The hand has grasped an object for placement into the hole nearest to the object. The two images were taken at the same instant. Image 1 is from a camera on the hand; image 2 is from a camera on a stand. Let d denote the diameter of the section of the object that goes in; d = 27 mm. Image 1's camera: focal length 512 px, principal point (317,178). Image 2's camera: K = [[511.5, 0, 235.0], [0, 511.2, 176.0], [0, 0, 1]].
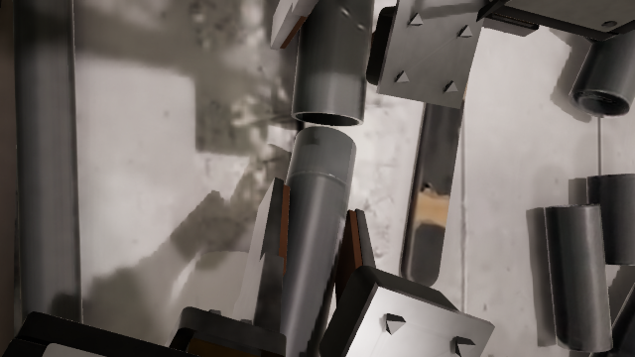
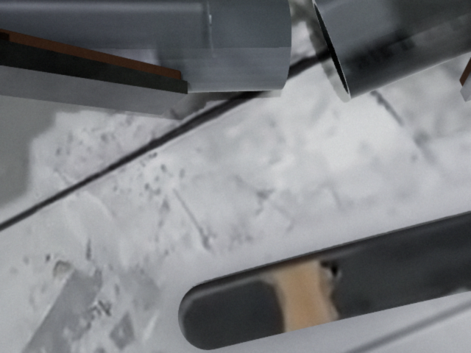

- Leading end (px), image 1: (326,145)
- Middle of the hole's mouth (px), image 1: (327,118)
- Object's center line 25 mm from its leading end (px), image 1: (314,195)
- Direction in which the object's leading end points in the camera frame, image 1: [0.19, -0.84, 0.50]
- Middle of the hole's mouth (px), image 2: (332,48)
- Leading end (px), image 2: (281,43)
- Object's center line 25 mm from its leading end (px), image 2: (195,42)
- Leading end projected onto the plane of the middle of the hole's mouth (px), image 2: (325,24)
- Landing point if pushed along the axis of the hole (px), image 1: (329,114)

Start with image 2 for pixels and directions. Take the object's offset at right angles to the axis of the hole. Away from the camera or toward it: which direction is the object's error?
Toward the camera.

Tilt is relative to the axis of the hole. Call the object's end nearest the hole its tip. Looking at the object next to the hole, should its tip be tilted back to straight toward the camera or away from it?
Its tip should be tilted back toward the camera.

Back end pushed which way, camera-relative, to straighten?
Away from the camera.

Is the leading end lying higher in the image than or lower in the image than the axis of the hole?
Higher

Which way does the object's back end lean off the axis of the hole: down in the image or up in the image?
Up

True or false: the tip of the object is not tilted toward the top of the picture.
True
